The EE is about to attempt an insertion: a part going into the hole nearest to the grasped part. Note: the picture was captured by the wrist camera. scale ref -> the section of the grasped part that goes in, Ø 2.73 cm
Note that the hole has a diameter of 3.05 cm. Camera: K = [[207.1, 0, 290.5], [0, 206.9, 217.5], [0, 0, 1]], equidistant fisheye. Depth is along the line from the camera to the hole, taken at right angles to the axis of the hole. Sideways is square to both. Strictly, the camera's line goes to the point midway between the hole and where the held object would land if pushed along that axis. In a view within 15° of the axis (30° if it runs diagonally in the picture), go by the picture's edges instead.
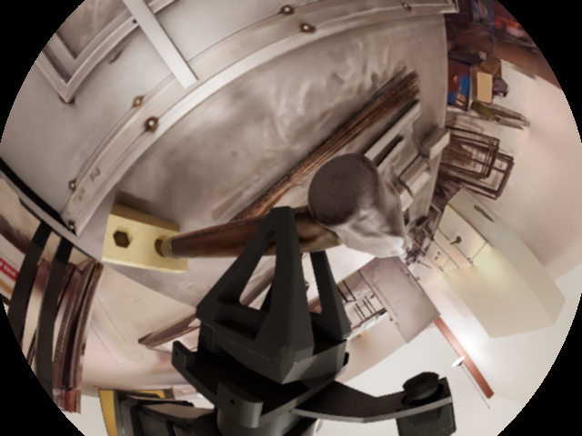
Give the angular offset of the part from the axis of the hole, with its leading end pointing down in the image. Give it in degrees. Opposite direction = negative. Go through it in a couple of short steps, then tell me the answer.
Leading end at (169, 248)
50 mm back along its center line: (186, 246)
If it were straight, that would be at (185, 240)
The difference has a component of 5.6 px down in the image
At about 0.91 px/mm, that's 5.6 / 0.91 = 6.2 mm
Its tail end leans asin(6.2 / 50) = 7° that way, so its leading end points up in the image
=> -7
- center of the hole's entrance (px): (164, 245)
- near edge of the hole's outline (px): (155, 250)
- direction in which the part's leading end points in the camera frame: [-0.83, 0.16, 0.54]

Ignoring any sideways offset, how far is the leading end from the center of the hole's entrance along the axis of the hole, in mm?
Can't tell exactly at this size: probably 9 to 40 mm. A closer look would help.
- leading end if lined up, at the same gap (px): (169, 243)
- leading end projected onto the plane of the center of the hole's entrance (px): (165, 250)
